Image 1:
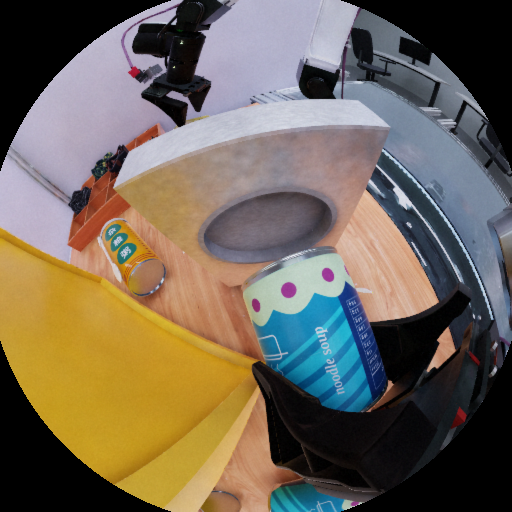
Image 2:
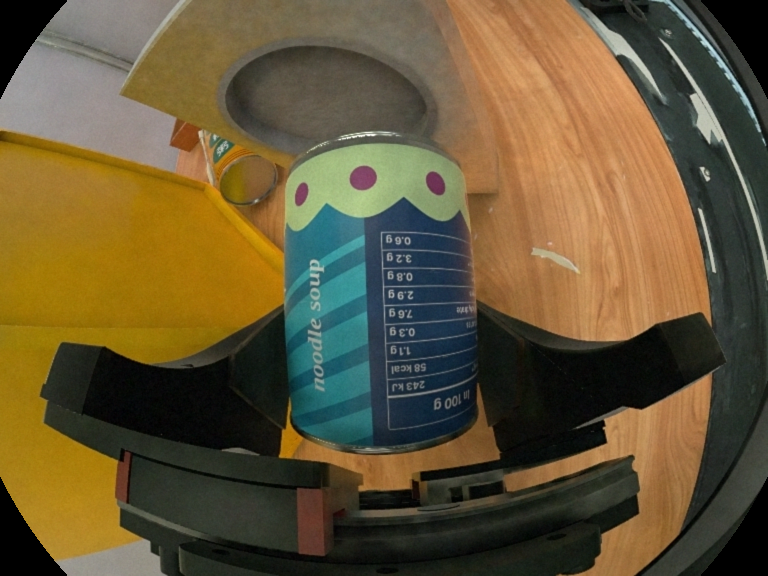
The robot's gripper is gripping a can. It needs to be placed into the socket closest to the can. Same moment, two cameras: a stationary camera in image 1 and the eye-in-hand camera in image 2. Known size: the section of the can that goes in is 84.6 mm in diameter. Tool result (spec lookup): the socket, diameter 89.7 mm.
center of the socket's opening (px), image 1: (270, 236)
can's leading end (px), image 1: (289, 272)
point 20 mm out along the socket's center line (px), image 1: (276, 263)
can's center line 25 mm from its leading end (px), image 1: (301, 300)
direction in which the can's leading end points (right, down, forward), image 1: [-0.31, -0.87, 0.38]
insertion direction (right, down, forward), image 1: [-0.17, -0.91, 0.39]
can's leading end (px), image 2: (375, 178)
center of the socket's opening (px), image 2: (324, 117)
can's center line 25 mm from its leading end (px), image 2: (376, 226)
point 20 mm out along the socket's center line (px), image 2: (316, 156)
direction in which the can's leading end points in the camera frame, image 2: [-0.04, -1.00, 0.07]
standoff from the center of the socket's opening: 19 mm
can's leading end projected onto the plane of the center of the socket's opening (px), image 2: (378, 145)
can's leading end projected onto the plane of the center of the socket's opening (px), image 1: (284, 251)
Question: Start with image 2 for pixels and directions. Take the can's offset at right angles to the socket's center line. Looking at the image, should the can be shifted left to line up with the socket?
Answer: Yes
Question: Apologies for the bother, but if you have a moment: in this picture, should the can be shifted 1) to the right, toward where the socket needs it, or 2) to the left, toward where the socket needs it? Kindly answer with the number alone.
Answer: 2
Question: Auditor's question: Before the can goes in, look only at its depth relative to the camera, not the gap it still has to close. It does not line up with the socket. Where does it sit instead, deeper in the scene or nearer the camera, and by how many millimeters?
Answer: Deeper in the scene, 20 mm
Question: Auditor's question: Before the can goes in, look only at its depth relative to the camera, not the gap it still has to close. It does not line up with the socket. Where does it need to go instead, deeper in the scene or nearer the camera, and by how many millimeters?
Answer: Nearer the camera, 20 mm
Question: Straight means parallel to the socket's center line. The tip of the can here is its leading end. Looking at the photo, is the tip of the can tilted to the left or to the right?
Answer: To the left.
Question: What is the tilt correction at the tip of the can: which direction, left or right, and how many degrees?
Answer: Right, 7°
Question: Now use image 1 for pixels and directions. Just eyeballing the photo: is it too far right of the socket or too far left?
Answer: It's too far right.
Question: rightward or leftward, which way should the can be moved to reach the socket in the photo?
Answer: leftward
